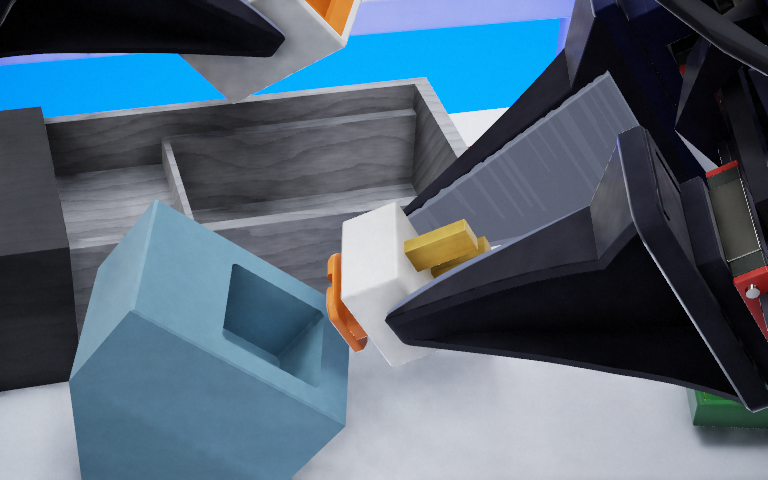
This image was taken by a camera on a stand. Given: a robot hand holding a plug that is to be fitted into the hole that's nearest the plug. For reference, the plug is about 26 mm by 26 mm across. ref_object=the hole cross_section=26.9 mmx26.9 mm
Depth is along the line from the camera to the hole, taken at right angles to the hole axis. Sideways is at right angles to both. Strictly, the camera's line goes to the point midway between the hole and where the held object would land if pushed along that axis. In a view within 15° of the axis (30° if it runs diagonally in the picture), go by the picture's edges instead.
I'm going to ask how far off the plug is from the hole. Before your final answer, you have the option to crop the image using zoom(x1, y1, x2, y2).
zoom(150, 60, 570, 480)
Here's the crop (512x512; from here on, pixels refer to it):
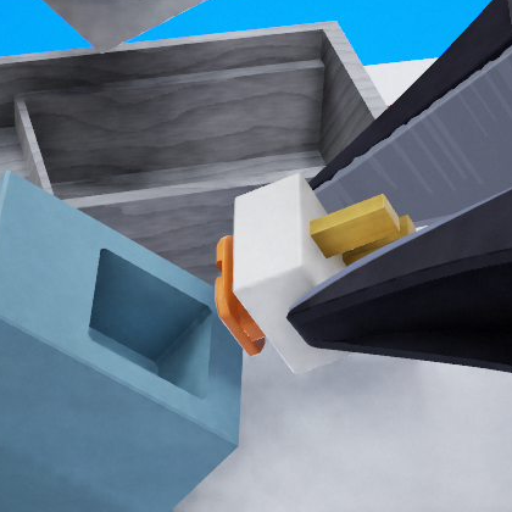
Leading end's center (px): [233, 297]
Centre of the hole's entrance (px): [152, 322]
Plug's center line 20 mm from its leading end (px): [328, 262]
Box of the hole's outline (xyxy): [87, 245, 212, 402]
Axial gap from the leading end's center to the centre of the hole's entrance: 15.1 mm
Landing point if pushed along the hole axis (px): [188, 344]
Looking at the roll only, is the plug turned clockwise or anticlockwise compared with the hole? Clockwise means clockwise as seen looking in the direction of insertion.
Anticlockwise
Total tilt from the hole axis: 26°
